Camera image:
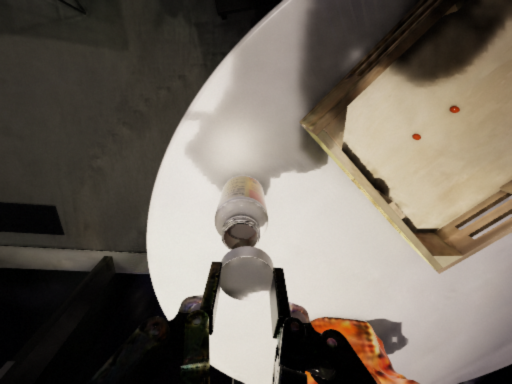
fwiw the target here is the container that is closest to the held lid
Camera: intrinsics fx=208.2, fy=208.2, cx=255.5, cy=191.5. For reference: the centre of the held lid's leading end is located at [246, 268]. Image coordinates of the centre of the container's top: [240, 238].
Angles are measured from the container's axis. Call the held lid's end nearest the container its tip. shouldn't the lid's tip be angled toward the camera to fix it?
yes
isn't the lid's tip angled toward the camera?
no
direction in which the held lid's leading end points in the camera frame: [-0.02, -0.36, 0.93]
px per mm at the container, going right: 1.1
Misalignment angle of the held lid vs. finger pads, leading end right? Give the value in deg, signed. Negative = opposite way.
0
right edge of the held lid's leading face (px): [273, 269]
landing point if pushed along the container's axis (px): [247, 234]
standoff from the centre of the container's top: 41 mm
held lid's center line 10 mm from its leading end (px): [246, 278]
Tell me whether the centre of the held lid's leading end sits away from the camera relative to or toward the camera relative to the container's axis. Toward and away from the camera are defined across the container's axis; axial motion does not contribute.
toward
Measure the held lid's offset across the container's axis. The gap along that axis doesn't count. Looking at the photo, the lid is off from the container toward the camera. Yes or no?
Yes
